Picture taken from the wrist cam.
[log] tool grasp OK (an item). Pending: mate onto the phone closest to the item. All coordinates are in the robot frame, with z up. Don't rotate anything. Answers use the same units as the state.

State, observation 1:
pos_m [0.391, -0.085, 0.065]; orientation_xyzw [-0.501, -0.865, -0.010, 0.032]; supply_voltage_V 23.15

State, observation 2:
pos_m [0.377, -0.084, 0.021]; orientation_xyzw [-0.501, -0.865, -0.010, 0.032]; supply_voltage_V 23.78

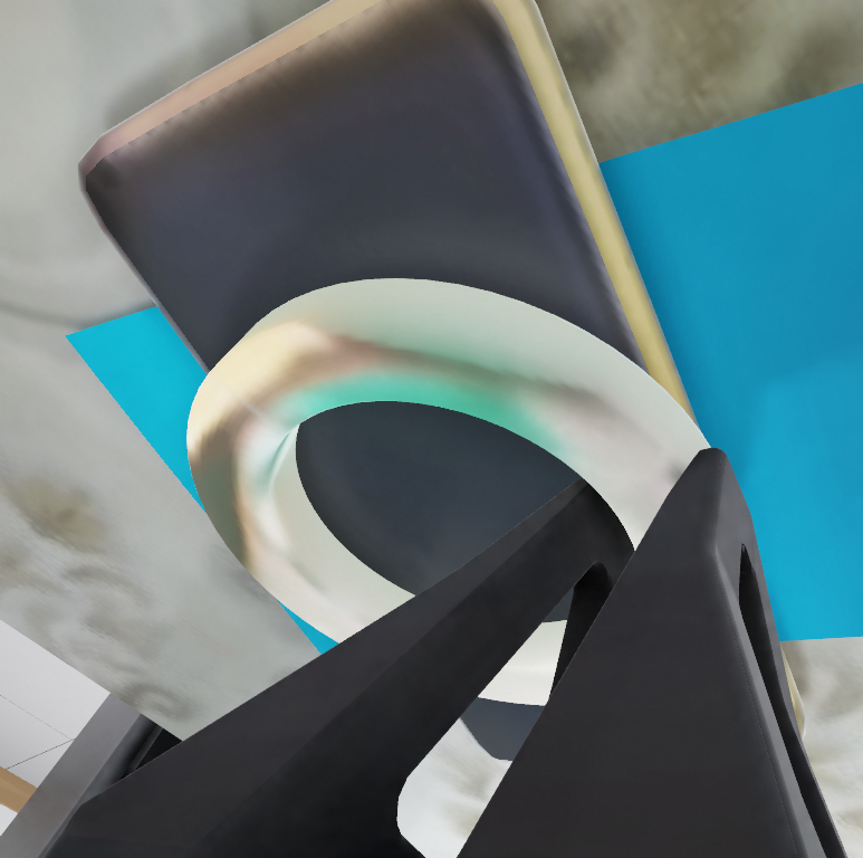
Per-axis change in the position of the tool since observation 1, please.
[-0.014, 0.001, -0.044]
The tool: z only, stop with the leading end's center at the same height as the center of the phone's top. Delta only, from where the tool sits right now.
[0.000, 0.000, -0.006]
